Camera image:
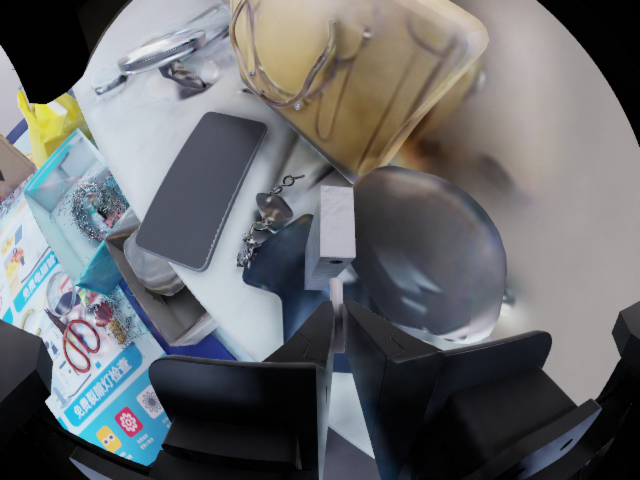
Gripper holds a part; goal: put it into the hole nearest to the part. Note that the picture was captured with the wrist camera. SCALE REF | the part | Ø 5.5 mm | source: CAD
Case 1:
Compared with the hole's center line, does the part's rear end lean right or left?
right
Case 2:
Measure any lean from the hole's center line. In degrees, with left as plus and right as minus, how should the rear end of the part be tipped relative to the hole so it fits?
+2°
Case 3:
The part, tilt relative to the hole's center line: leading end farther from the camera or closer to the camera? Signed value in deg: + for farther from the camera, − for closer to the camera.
5
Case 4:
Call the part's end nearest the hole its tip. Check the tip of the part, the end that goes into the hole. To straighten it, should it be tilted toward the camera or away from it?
Toward the camera
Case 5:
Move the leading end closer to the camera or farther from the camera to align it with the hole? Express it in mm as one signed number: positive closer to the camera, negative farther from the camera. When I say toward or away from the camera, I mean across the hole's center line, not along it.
5.1
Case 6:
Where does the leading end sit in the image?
(335, 278)
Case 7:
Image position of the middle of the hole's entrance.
(336, 262)
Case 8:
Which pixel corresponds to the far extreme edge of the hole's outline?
(336, 263)
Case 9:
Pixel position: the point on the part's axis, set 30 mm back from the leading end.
(337, 346)
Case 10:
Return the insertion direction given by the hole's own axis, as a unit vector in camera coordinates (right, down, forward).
[0.01, -0.95, 0.32]
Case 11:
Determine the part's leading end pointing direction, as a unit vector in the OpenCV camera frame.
[-0.01, -0.92, 0.40]
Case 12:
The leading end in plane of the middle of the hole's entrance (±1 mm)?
no
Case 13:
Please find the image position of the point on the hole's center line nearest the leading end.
(336, 276)
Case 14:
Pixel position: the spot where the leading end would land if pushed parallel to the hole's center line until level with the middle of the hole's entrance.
(335, 264)
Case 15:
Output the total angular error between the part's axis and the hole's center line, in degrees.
5°
